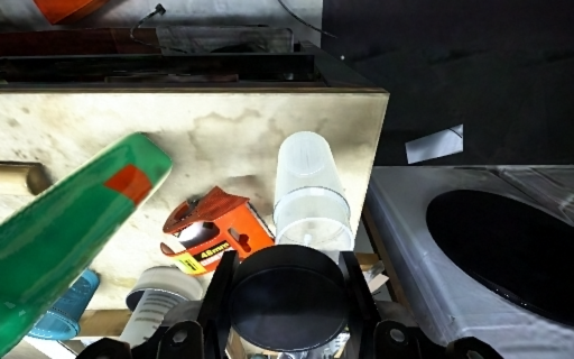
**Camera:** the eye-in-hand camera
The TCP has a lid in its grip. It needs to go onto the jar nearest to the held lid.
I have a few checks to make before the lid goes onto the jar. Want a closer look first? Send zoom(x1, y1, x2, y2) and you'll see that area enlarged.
zoom(170, 129, 400, 359)
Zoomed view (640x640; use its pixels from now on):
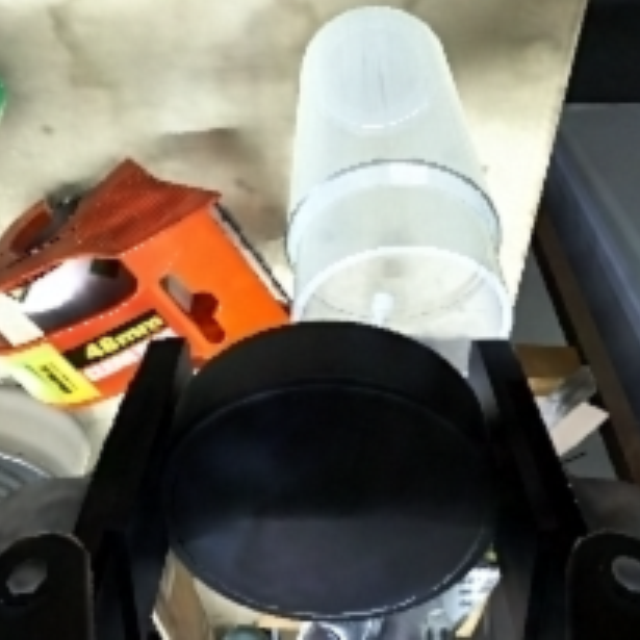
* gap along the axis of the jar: 20.6 mm
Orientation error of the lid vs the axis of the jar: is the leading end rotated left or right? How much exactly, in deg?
left, 1°
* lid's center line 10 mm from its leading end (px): (328, 502)
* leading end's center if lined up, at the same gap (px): (412, 431)
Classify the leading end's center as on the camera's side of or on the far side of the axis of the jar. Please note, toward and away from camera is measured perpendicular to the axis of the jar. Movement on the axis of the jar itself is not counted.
far side
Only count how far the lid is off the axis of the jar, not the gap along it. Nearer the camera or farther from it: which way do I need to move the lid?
Nearer the camera.
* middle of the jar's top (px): (401, 327)
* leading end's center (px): (328, 446)
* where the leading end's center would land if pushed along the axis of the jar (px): (329, 342)
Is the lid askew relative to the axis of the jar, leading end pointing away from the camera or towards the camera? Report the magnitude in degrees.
away, 11°
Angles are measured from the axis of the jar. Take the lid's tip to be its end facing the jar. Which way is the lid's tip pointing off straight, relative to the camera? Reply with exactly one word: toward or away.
away
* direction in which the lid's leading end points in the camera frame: [0.01, -0.38, 0.92]
